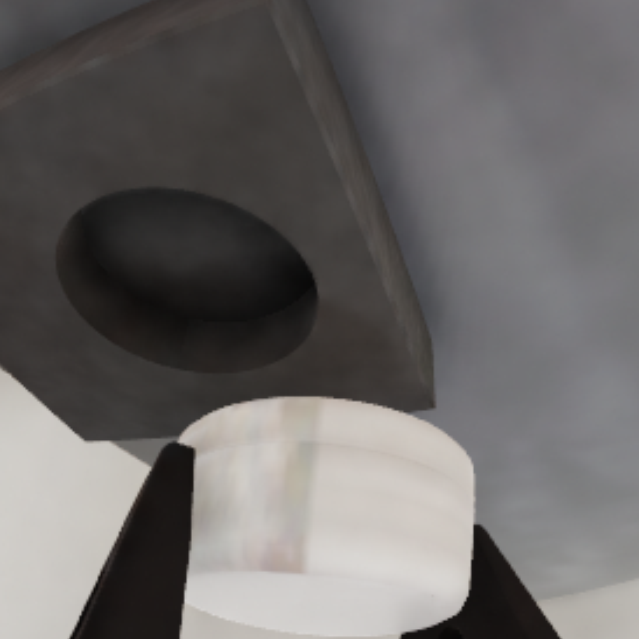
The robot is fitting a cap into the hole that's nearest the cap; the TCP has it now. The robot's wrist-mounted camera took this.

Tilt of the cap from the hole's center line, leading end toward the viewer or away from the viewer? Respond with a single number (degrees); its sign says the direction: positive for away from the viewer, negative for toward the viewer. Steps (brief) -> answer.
Leading end at (324, 471)
20 mm back along its center line: (310, 607)
If it were straight, that would be at (312, 607)
The difference has a component of 0.0 px away from the viewer
At about 2.08 px/mm, that's 0.0 / 2.08 = 0.0 mm
Its rear end leans asin(0.0 / 20) = 0° that way
Final answer: 0
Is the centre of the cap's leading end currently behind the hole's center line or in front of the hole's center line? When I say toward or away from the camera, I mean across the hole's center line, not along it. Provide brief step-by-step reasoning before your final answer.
Leading end at (324, 471), hole at (182, 294)
Gap along the axis ≈ 24.0 mm
Pushed straight in, it lands at (334, 339)
Its miss has a component of 17.2 px away from the viewer
Scale that way ≈ 3.92 px/mm
Offset = 17.2 / 3.92 = 4.4 mm
Final answer: behind
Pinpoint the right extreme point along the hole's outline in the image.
(316, 318)
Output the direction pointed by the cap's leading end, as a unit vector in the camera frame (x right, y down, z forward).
[0.10, -0.70, 0.71]
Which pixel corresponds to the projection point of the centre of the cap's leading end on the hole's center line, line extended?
(146, 426)
